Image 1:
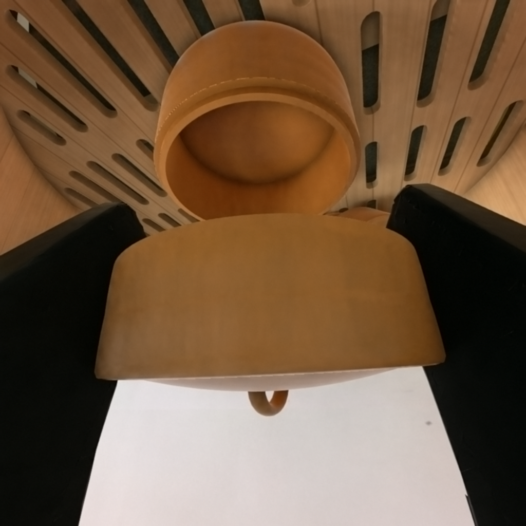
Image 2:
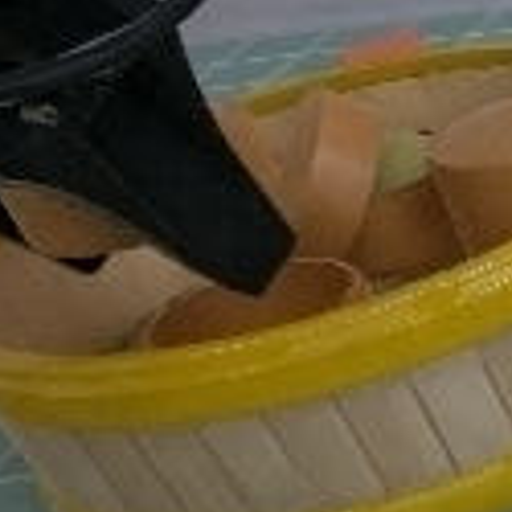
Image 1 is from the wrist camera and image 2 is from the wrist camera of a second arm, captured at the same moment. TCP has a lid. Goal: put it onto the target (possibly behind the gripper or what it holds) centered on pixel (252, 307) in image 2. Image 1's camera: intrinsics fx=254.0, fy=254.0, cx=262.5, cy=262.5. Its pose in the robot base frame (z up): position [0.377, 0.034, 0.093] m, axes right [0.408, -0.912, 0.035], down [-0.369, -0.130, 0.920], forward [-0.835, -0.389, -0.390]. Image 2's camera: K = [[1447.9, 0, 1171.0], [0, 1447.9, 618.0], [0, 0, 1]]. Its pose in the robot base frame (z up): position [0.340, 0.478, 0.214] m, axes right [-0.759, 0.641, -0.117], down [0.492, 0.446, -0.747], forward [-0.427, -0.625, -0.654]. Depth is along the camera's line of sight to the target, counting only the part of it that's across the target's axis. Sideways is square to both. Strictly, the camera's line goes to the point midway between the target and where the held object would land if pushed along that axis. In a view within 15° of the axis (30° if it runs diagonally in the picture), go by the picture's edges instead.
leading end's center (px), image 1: (265, 285)
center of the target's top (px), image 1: (258, 186)
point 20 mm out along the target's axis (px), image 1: (260, 243)
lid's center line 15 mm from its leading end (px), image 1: (268, 353)
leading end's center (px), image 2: (158, 205)
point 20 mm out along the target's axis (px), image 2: (214, 243)
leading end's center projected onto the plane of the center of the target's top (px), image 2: (228, 319)
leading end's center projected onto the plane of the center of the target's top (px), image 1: (260, 168)
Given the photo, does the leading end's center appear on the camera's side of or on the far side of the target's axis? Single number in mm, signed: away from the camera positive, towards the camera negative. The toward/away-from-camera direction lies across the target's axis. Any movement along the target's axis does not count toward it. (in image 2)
-2.7
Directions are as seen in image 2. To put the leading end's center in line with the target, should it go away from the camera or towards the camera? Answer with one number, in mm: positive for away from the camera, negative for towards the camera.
2.7
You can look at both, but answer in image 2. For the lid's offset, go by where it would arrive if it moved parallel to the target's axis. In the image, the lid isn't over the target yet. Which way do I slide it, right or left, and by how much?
Right, 7.0 mm
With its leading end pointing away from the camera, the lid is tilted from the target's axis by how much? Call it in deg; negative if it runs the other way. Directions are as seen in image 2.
-1.0
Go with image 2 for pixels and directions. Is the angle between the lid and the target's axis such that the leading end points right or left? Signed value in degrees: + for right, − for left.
-1.3
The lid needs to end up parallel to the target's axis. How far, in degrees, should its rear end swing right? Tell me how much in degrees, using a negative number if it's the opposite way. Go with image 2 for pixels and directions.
-1.3
